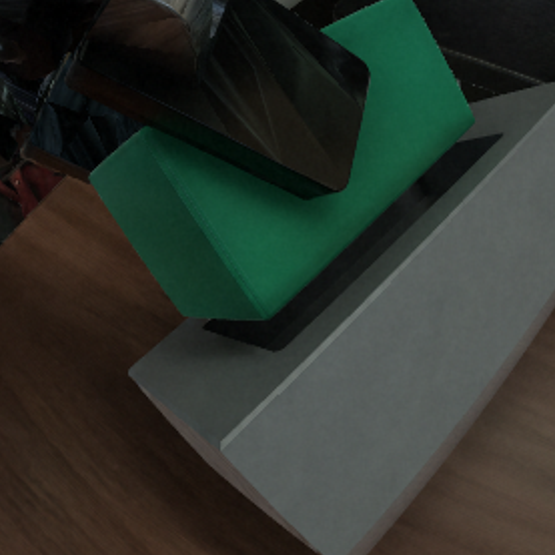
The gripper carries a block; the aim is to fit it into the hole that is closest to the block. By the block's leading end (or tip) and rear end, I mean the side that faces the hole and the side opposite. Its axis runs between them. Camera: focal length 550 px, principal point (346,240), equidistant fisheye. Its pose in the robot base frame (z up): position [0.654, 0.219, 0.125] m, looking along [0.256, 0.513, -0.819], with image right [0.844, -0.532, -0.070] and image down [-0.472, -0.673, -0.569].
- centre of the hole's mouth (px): (358,226)
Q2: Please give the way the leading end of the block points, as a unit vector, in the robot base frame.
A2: [0.10, -0.65, -0.75]
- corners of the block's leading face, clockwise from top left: (182,319), (380,151), (480,121), (269,325)
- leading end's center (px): (340,212)
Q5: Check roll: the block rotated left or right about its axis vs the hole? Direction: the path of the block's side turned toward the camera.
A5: right
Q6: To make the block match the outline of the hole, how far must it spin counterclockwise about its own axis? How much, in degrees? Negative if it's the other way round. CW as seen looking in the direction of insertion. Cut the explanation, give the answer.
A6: -6
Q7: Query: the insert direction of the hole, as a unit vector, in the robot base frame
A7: [0.12, -0.64, -0.76]
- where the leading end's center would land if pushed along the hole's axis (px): (352,232)
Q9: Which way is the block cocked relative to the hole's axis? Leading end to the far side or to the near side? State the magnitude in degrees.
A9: near side, 1°
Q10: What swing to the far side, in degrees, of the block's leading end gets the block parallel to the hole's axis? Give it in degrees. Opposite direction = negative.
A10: +1
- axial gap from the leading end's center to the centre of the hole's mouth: 4 mm
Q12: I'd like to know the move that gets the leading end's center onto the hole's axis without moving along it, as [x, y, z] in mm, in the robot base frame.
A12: [1.7, 0.5, -0.2]
